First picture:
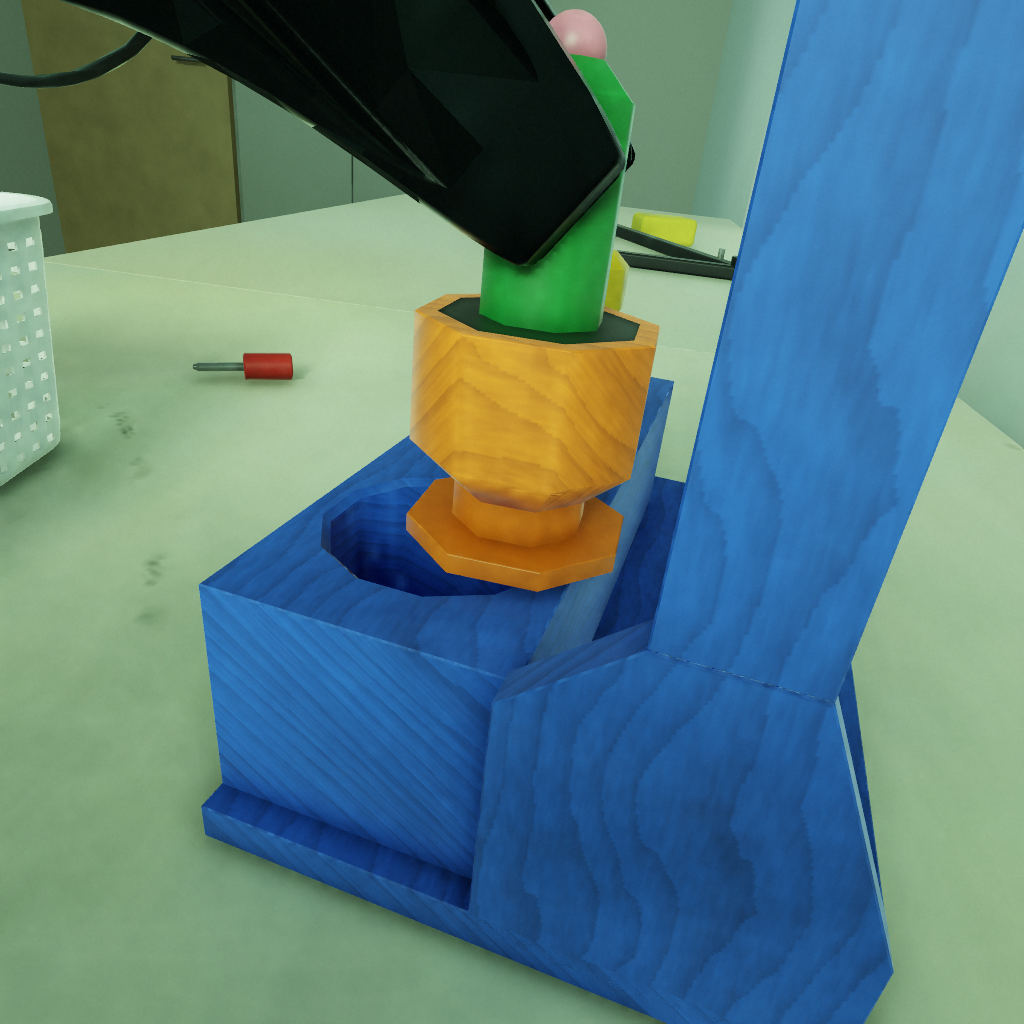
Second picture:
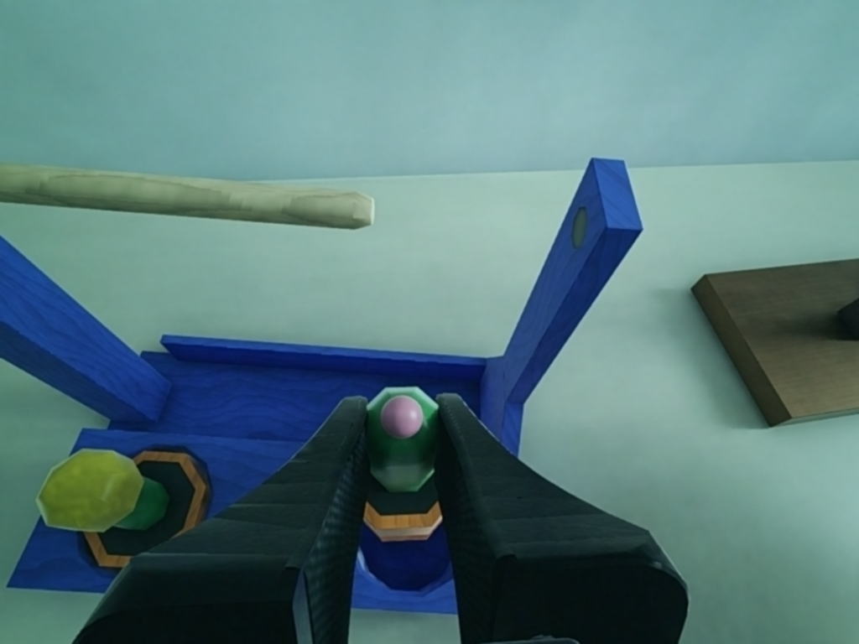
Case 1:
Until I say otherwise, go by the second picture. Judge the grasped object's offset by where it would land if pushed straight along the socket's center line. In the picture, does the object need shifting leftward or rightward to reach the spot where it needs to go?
It needs shifting rightward.

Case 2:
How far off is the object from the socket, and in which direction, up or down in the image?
14 mm up

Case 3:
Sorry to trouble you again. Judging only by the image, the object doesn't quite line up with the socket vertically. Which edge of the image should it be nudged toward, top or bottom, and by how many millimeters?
Bottom, 14 mm

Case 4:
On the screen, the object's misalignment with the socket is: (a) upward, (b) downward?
(a) upward
